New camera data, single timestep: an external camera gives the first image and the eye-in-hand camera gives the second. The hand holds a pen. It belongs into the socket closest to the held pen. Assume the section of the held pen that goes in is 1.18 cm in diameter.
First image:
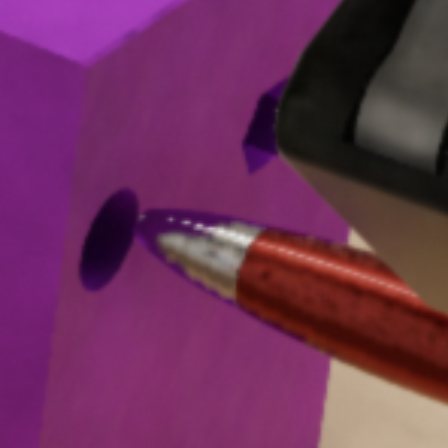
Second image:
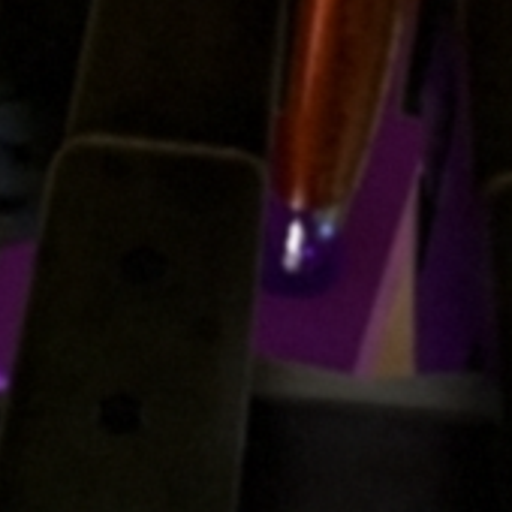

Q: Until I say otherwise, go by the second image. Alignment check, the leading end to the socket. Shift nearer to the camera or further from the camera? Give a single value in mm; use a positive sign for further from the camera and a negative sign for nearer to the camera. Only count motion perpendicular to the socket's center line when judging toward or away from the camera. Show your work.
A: The second image: leading end at (298, 262), socket at (294, 255)
The first image: leading end at (141, 223), socket at (109, 240)
Let g be the gap along the axis, d the offset away from the second image's camera, and s the offset to the right in the second image
s ≈ 0.6 mm
In the second image it looks -0.7 mm out along the axis: 0.63 g + 0.77 d = -0.7
In the first image it looks 2.7 mm out along the axis: 0.91 g + 0.27 d - 0.3 s = 2.7
Solving: g = 4.5 mm, d = -4.6 mm
Final answer: 4.6

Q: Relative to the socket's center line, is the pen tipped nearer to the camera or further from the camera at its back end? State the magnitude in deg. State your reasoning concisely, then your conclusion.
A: Leading end at (298, 262)
30 mm back along its center line: (325, 78)
If it were straight, that would be at (325, 74)
The difference has a component of 3.4 px nearer to the camera
At about 7.08 px/mm, that's 3.4 / 7.08 = 0.5 mm
Its back end leans asin(0.5 / 30) = 1° that way, so its leading end points further from the camera
Final answer: 1° nearer

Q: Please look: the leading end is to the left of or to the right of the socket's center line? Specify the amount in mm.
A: 0.6 mm right
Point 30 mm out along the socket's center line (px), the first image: (338, 334)
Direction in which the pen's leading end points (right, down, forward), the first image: [-0.84, -0.33, 0.43]
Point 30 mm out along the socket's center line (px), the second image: (320, 73)
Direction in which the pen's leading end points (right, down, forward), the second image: [-0.06, 0.67, 0.74]
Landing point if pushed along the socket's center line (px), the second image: (294, 287)
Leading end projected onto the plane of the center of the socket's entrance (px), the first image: (107, 210)

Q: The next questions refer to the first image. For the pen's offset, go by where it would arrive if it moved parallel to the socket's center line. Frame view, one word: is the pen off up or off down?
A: up

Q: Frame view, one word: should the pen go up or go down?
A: down

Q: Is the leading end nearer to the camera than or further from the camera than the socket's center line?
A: Nearer

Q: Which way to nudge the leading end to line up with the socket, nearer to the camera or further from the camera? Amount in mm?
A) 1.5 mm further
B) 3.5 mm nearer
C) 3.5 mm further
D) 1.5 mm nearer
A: C
